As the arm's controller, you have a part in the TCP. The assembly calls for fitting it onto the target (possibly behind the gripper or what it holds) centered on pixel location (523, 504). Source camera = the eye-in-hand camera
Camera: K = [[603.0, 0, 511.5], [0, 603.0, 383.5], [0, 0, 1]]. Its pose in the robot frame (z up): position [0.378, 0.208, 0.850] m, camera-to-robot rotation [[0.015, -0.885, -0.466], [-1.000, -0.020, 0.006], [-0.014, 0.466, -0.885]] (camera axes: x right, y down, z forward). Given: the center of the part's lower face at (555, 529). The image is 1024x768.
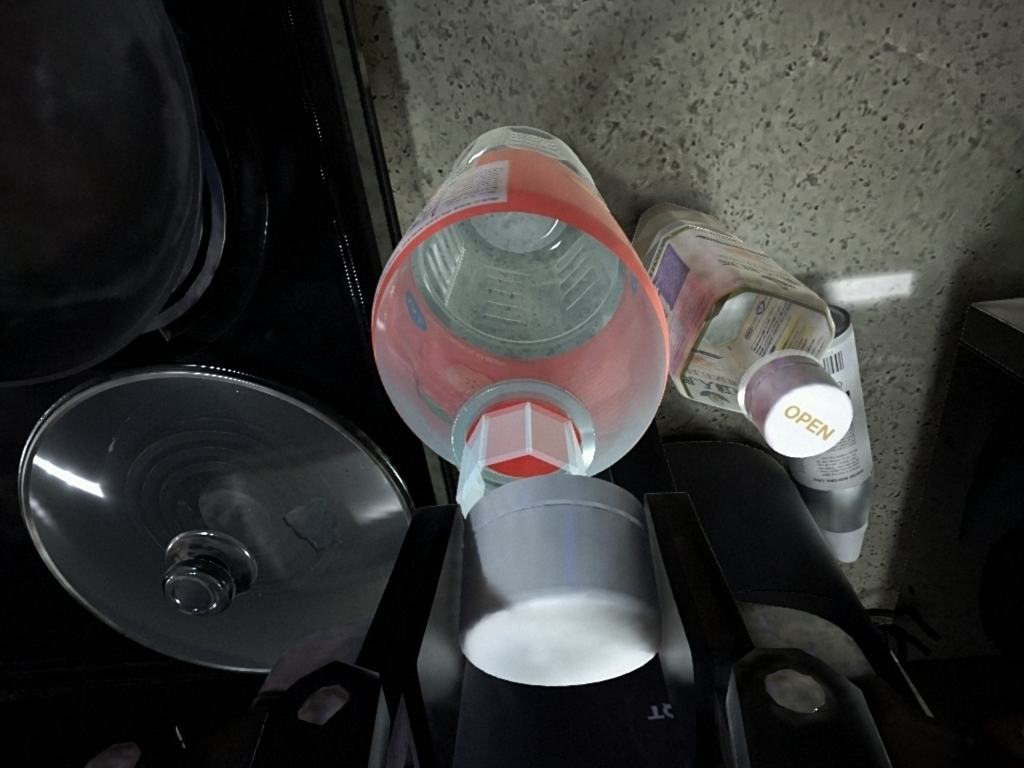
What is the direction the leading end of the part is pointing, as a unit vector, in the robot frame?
[0.25, 0.03, -0.97]
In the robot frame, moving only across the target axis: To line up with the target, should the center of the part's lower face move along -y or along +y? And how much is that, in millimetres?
+y, 5.2 mm
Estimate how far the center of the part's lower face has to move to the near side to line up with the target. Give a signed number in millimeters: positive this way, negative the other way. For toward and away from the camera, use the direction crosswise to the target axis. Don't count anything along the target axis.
-4.1
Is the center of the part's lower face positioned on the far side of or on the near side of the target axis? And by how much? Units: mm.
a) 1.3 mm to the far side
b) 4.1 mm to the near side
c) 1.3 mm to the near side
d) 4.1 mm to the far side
b
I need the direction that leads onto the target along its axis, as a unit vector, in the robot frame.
[0.00, 0.00, -1.00]
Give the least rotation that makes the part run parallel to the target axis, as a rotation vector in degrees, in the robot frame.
[-2, 15, 0]
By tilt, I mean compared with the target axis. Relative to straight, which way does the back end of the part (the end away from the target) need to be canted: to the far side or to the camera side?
Camera side
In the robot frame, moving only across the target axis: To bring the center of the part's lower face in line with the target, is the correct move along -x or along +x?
-x
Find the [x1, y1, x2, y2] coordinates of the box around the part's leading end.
[463, 472, 647, 576]
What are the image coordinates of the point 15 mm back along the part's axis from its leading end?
(561, 613)
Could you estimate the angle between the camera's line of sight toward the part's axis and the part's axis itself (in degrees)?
56.2 degrees
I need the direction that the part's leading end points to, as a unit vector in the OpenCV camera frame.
[-0.01, -0.68, 0.74]
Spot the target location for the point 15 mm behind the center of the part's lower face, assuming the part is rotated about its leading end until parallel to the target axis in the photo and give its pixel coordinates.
(560, 598)
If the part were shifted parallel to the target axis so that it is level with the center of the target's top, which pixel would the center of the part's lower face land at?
(551, 485)
